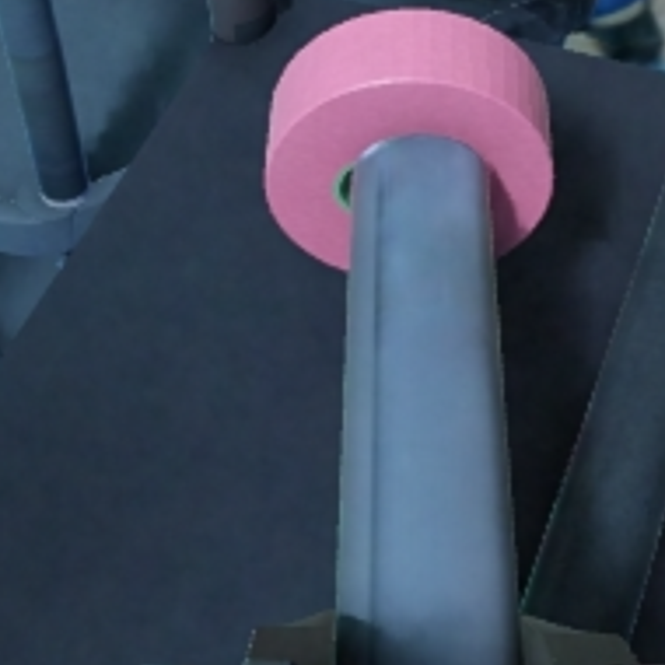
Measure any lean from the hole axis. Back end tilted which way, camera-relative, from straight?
Toward the camera.
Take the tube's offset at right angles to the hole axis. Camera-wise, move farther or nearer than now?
Farther
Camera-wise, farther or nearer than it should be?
Nearer
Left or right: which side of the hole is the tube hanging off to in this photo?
right
